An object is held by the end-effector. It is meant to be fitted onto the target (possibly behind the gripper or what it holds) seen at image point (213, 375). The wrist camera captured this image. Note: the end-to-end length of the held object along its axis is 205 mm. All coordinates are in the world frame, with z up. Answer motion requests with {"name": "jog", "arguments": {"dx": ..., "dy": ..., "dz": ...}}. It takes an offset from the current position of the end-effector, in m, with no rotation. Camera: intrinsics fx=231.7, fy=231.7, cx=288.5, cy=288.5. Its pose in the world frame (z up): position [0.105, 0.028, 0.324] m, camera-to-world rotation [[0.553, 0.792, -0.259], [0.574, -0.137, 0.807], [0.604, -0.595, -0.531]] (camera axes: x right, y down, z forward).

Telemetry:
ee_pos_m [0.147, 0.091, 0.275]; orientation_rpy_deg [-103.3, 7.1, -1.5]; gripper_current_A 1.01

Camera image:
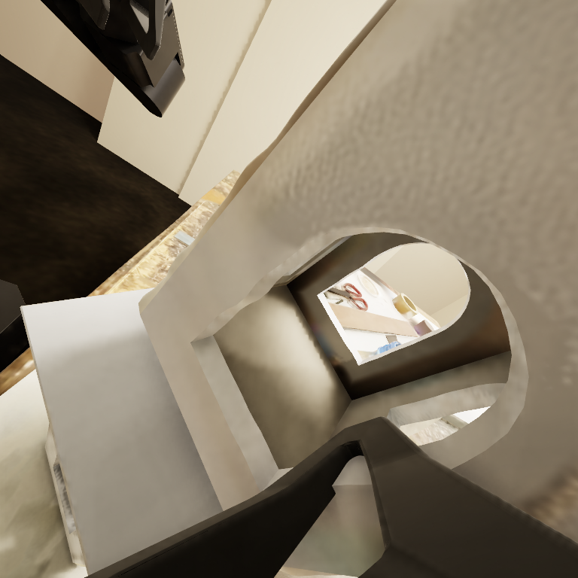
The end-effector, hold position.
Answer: {"name": "jog", "arguments": {"dx": 0.000, "dy": 0.000, "dz": 0.000}}
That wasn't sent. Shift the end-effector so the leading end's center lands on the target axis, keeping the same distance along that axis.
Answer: {"name": "jog", "arguments": {"dx": -0.015, "dy": -0.018, "dz": 0.000}}
